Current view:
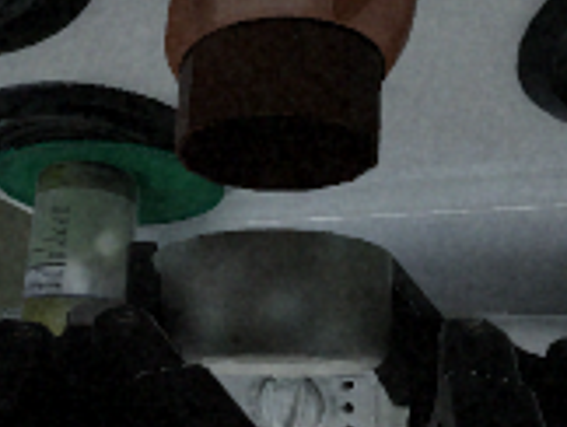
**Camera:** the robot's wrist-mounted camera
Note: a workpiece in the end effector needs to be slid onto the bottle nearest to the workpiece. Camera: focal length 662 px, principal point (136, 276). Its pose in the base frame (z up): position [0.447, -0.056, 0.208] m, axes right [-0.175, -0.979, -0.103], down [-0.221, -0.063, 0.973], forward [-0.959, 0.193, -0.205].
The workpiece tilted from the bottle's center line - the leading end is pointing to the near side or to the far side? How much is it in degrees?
Far side, 1°
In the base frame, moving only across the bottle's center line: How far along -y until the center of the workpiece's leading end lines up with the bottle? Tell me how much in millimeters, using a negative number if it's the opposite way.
0
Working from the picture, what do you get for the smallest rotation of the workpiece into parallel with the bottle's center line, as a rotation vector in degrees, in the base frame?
[-3, -1, 0]
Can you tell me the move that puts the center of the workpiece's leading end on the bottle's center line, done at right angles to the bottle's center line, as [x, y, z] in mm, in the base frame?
[3.0, 0.0, 0.0]
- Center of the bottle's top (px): (274, 158)
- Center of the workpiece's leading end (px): (267, 263)
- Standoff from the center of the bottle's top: 25 mm
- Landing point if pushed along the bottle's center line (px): (274, 163)
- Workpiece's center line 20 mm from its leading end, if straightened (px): (262, 348)
